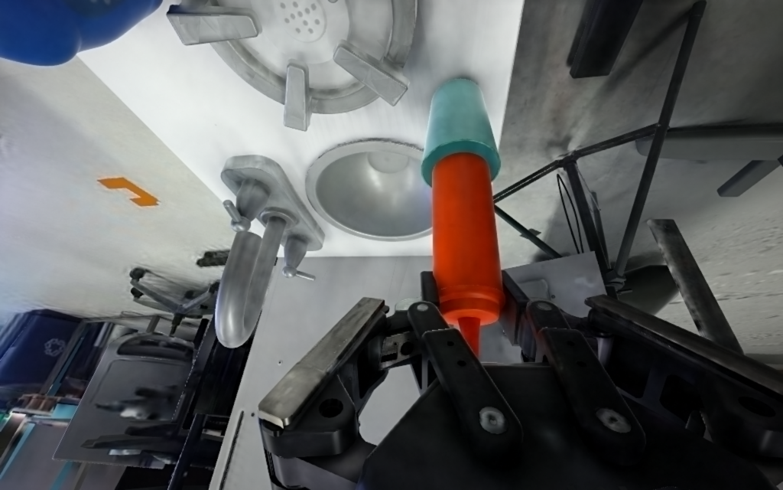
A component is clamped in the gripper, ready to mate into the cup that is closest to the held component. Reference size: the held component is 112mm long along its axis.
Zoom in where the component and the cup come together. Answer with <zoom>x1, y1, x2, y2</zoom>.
<zoom>310, 100, 670, 460</zoom>
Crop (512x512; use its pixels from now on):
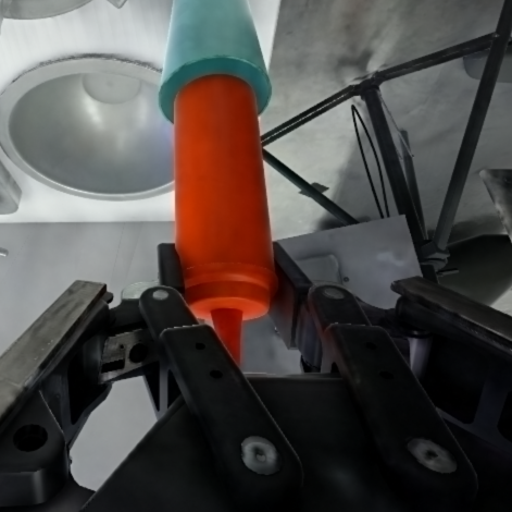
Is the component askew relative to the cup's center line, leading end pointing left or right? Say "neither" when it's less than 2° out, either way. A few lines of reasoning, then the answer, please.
Leading end at (214,102)
50 mm back along its center line: (219,200)
If it were straight, that would be at (218,200)
The difference has a component of 1.3 px right
At about 2.69 px/mm, that's 1.3 / 2.69 = 0.5 mm
Its rear end leans asin(0.5 / 50) = 1° that way, so its leading end points left
Final answer: neither
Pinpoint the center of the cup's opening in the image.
(213,99)
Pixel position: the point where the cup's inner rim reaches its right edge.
(269,94)
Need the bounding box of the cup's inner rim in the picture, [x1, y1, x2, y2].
[160, 58, 268, 133]
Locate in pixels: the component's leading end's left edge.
(174,106)
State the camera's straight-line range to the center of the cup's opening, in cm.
20.4 cm
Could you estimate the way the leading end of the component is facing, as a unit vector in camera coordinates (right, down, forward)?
[0.06, -0.87, 0.49]
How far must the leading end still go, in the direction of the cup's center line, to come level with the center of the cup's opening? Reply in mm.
1.4 mm
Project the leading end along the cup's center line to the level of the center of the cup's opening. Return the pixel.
(213,100)
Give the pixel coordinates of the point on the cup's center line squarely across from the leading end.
(213,102)
